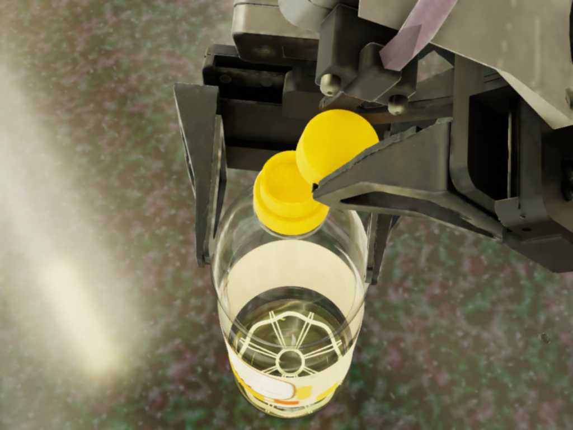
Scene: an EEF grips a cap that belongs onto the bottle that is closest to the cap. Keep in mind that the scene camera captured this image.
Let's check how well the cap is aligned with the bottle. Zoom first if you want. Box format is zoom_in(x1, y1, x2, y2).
zoom_in(160, 60, 420, 320)
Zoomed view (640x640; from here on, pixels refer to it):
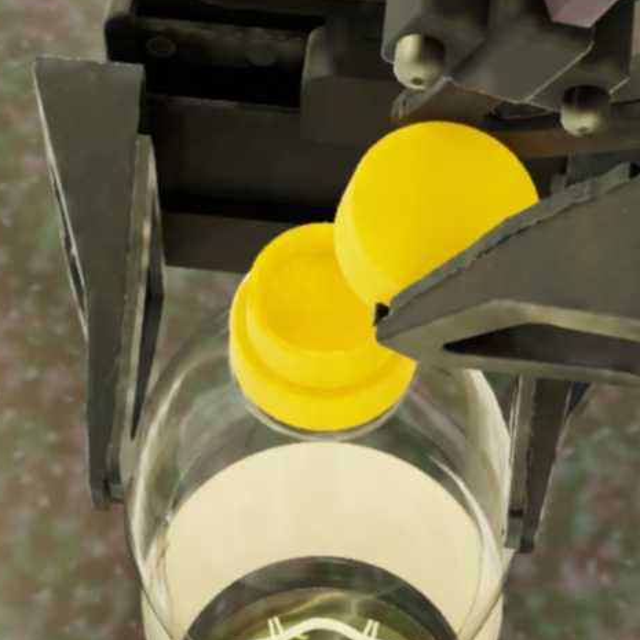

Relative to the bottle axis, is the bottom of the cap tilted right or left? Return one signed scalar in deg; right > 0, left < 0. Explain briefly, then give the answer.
Bottom at (428, 241)
10 mm back along its center line: (443, 215)
If it were straight, that would be at (431, 207)
The difference has a component of 11.8 px right
At about 6.88 px/mm, that's 11.8 / 6.88 = 1.7 mm
Its top leans asin(1.7 / 10) = 10° that way, so its bottom points left
Answer: -10

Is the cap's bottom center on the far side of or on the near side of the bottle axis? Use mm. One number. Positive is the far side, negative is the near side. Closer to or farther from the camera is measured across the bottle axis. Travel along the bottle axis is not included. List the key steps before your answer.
Bottom at (428, 241), bottle at (324, 288)
Gap along the axis ≈ 21.1 mm
Pushed straight on, it lands at (423, 306)
Its miss has a component of 13.5 px to the near side
Scale that way ≈ 5.55 px/mm
Offset = 13.5 / 5.55 = 2.4 mm
Answer: -2.4

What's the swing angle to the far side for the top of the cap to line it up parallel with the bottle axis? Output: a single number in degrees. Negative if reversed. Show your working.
Bottom at (428, 241)
10 mm back along its center line: (443, 215)
If it were straight, that would be at (431, 207)
The difference has a component of 6.5 px to the near side
At about 5.96 px/mm, that's 6.5 / 5.96 = 1.1 mm
Its top leans asin(1.1 / 10) = 6° that way, so its bottom points to the far side
Answer: 6

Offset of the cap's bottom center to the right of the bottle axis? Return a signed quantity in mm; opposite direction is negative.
15.8

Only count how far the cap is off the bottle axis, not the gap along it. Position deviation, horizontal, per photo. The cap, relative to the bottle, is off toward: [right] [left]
Right

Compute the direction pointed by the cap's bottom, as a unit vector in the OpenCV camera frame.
[-0.16, 0.31, 0.94]
